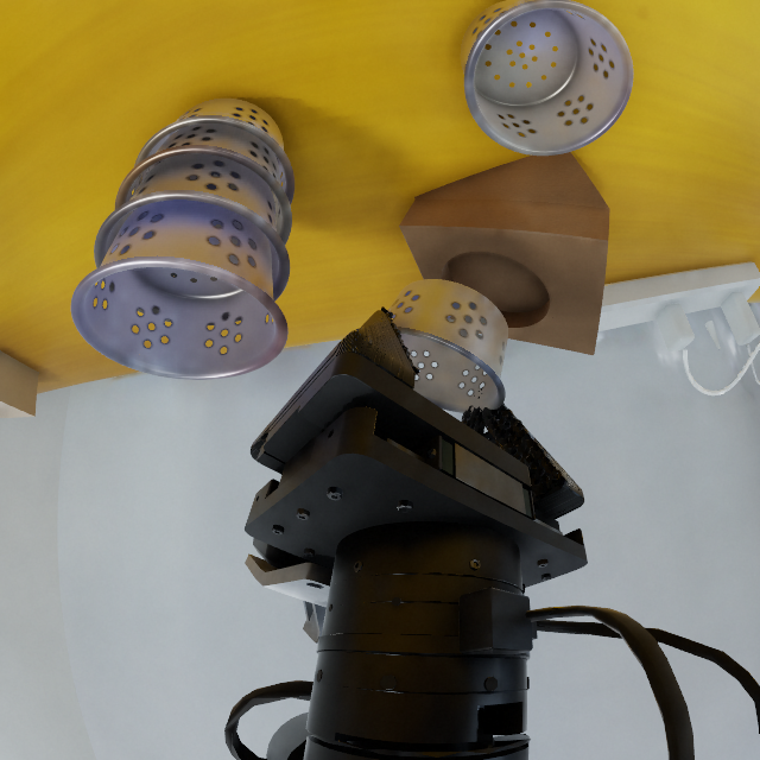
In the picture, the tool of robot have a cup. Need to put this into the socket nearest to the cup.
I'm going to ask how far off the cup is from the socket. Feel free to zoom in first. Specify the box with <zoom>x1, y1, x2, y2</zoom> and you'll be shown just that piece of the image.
<zoom>320, 110, 640, 430</zoom>
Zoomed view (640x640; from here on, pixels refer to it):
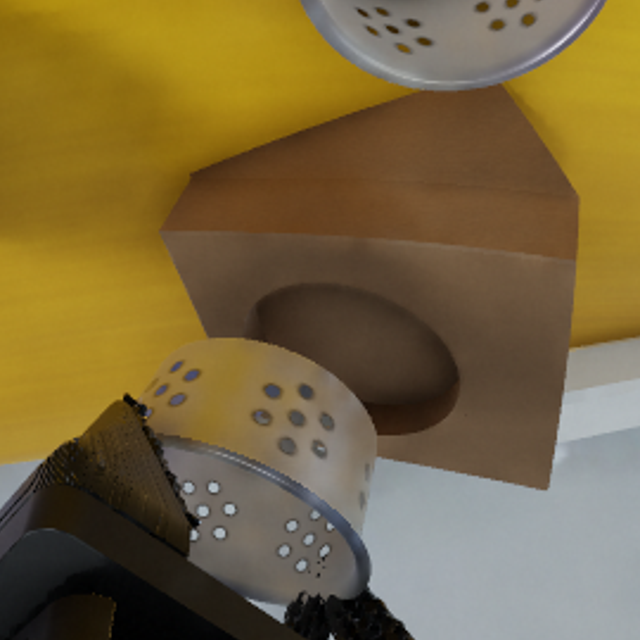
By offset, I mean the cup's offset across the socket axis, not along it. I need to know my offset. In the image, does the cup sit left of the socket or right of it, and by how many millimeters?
Left of it, 16.4 mm
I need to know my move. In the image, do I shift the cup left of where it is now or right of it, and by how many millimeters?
Right of it, 16.4 mm
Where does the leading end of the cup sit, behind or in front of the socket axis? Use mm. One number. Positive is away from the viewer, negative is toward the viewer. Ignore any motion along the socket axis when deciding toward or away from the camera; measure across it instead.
-12.0
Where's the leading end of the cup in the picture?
(266, 414)
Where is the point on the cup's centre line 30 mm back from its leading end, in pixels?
(226, 512)
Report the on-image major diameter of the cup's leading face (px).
231 px
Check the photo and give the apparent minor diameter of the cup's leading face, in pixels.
127 px
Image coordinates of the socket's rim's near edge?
(379, 295)
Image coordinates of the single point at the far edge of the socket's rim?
(324, 421)
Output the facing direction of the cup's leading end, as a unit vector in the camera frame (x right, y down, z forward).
[0.40, -0.85, 0.34]
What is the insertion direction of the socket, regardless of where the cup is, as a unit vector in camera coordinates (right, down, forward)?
[0.41, -0.86, 0.31]
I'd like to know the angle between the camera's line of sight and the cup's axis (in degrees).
57°
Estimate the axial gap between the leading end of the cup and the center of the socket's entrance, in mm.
33.5 mm
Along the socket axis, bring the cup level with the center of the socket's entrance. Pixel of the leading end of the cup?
(304, 320)
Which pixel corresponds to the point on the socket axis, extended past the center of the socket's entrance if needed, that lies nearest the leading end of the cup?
(315, 459)
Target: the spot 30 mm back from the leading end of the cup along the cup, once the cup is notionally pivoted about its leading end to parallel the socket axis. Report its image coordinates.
(224, 513)
